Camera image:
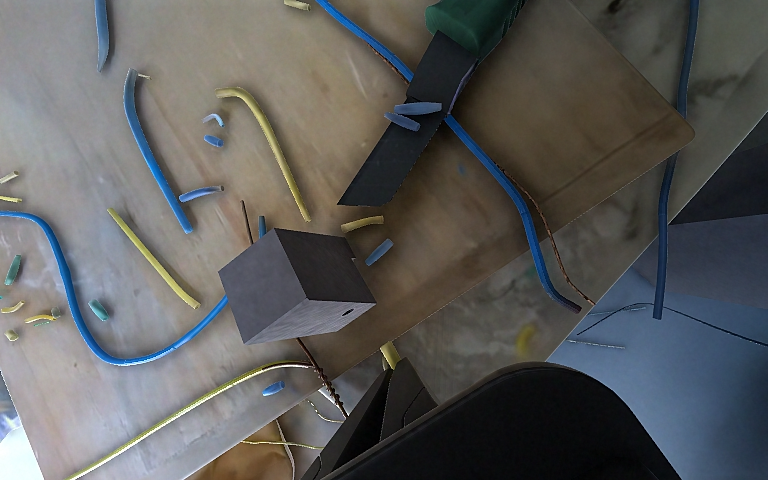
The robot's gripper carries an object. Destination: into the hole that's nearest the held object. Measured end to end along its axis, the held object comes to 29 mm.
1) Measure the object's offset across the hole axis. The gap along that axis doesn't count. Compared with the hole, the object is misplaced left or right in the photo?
Right

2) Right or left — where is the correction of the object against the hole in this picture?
Left

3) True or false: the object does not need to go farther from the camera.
False

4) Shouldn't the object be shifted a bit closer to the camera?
No
